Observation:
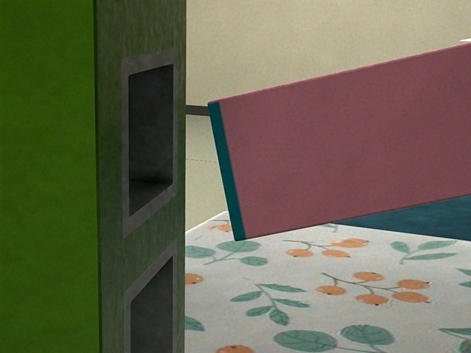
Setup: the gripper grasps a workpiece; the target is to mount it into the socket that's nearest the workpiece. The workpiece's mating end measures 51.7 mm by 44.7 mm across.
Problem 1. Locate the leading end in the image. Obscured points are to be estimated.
[234, 168]

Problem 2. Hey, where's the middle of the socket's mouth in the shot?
[152, 134]

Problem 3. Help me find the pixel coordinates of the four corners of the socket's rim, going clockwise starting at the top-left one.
[127, 74], [173, 63], [173, 183], [129, 217]

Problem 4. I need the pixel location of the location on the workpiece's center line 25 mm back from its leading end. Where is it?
[306, 153]

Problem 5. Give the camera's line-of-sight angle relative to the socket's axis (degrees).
73°

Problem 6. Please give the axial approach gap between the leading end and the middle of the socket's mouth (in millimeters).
29 mm

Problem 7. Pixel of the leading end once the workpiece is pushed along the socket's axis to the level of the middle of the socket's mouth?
[153, 163]

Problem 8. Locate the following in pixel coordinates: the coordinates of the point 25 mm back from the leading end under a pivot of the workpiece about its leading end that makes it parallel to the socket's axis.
[307, 172]

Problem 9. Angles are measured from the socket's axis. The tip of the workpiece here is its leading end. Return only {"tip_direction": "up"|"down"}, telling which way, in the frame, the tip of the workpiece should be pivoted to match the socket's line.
{"tip_direction": "up"}

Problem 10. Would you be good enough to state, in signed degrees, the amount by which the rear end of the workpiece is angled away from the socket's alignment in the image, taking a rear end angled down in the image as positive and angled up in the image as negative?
-15°

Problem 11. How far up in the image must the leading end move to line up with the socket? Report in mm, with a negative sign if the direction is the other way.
+10

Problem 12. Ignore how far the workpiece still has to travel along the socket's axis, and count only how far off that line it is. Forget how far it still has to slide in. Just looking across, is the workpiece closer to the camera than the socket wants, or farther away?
farther away

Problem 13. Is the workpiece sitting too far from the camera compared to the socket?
Yes

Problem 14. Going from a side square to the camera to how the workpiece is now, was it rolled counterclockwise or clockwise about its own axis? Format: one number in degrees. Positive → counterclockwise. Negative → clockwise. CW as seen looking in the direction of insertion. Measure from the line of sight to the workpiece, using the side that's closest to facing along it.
0

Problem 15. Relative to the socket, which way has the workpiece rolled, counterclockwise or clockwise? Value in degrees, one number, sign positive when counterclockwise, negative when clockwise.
-8
